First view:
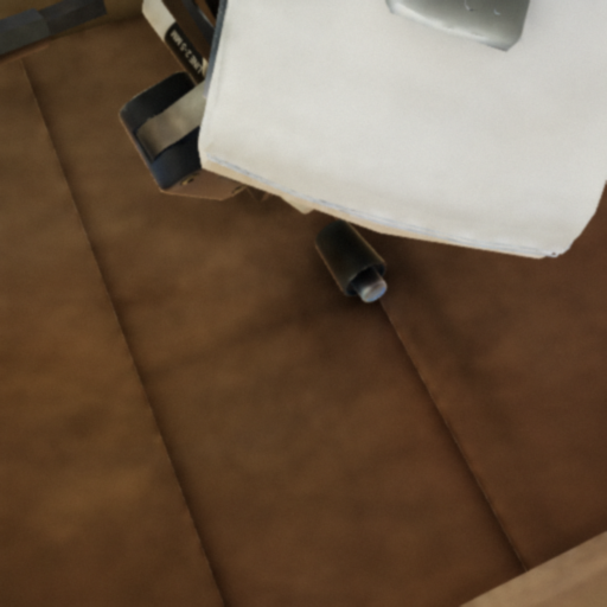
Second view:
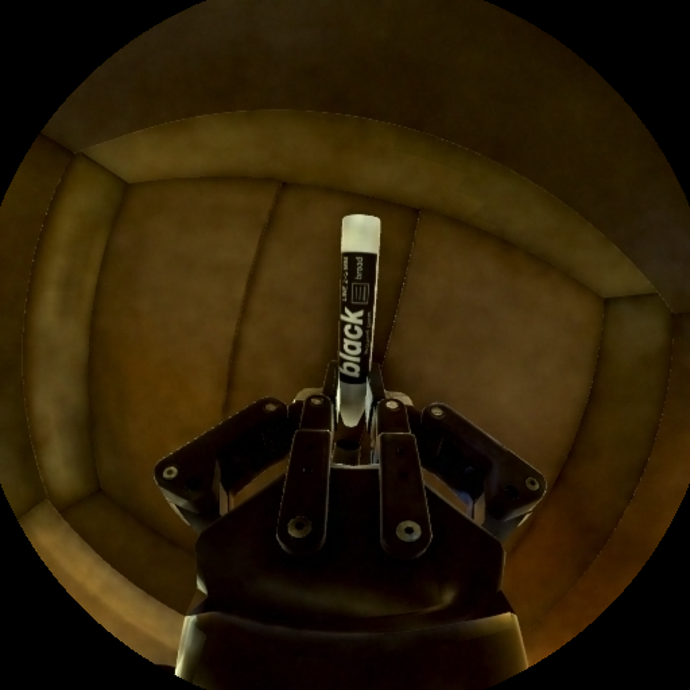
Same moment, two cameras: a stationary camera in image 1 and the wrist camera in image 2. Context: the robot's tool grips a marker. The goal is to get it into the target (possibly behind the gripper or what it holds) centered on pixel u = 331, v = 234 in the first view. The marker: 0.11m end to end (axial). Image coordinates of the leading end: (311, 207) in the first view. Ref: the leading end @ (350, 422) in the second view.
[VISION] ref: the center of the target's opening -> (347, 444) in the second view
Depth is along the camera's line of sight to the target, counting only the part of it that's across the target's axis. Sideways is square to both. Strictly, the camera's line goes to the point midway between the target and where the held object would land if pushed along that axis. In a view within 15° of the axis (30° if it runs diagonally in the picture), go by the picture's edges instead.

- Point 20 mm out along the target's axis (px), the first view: (304, 197)
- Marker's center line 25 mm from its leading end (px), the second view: (353, 383)
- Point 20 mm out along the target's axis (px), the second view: (352, 413)
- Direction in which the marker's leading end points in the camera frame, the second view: [-0.04, 0.96, 0.26]
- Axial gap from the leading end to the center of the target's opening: 14.4 mm
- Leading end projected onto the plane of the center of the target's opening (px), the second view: (347, 445)
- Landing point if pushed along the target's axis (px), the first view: (331, 233)

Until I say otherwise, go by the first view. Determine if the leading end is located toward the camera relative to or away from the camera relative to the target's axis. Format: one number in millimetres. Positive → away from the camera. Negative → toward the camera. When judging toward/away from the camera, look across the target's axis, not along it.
-0.2

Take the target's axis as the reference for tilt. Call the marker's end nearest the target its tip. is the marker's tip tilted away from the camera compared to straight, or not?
yes

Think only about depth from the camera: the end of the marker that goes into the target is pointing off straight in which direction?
Away from the camera

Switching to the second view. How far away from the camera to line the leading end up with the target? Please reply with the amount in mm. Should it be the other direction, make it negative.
0.2
